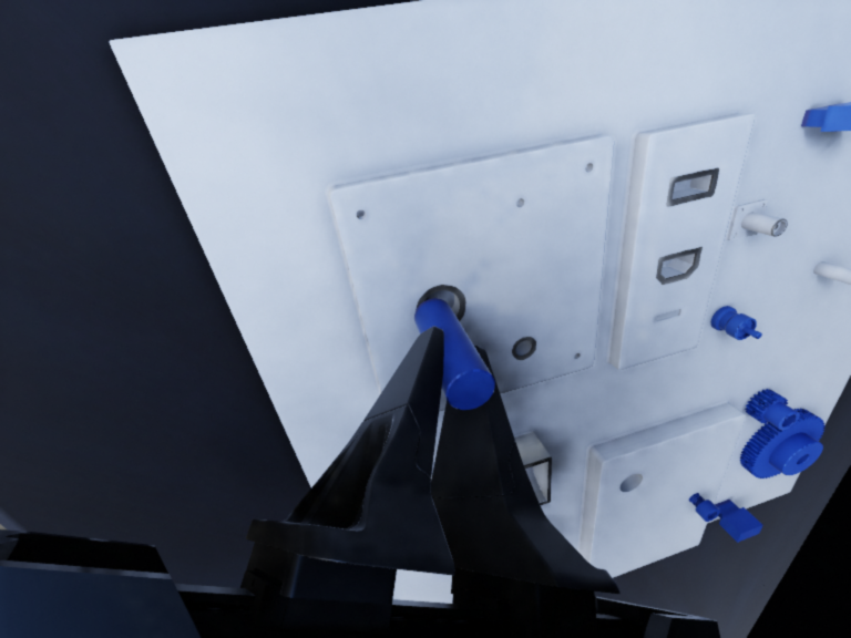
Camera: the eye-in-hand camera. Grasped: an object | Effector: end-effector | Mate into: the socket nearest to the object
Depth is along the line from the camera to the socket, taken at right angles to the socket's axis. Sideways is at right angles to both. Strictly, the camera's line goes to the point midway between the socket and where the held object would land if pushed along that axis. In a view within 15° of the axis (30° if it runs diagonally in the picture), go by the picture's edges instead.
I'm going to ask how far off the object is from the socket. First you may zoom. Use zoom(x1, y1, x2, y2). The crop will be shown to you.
zoom(360, 270, 520, 430)
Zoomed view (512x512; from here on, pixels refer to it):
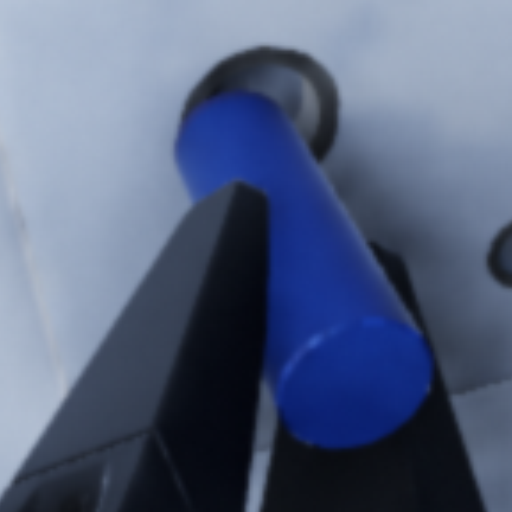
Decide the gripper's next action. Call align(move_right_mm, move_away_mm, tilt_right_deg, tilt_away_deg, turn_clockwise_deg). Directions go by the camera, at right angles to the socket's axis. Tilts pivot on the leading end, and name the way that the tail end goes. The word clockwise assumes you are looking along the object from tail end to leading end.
align(4.3, 0.5, 2, -1, 0)
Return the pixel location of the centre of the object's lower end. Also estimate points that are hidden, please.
(233, 144)
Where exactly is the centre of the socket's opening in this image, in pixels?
(260, 125)
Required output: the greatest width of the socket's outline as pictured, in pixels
131 px
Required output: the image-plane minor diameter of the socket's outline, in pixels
111 px
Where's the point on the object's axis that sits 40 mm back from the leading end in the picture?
(326, 329)
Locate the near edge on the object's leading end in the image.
(204, 98)
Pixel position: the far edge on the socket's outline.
(288, 172)
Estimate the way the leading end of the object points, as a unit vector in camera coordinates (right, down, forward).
[-0.22, -0.49, 0.85]
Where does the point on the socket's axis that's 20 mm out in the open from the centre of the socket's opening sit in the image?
(307, 198)
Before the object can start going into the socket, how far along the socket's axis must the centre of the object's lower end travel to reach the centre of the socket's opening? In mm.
1 mm
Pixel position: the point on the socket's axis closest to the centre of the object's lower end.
(262, 129)
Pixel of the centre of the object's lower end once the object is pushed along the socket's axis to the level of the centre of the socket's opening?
(230, 139)
